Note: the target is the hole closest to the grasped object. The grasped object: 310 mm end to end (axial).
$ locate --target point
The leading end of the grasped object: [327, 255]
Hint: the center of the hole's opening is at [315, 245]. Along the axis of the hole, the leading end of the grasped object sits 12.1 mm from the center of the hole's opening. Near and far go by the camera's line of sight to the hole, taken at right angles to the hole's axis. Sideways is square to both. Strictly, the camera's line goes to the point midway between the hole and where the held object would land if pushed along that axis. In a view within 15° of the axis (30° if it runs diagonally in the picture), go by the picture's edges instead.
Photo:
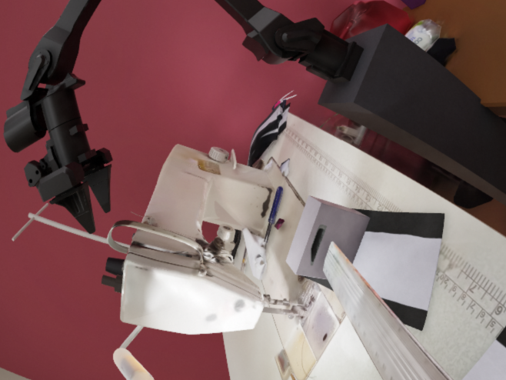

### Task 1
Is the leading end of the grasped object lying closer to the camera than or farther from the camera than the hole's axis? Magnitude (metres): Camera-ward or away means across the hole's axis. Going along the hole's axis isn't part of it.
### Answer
farther, 0.009 m

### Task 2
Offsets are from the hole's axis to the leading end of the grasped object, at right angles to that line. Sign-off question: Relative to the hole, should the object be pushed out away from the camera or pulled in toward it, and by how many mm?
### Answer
In toward the camera, 9 mm

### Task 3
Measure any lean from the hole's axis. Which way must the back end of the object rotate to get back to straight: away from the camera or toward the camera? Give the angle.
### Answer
Away from the camera, 14°

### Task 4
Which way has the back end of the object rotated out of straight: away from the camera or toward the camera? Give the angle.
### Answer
Toward the camera, 14°

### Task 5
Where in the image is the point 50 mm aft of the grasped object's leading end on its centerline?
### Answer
[340, 275]

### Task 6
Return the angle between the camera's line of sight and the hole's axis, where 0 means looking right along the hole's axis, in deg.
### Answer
32°

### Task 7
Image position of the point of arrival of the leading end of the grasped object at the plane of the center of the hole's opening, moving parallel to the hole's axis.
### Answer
[322, 250]

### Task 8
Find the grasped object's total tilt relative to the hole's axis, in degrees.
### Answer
15°
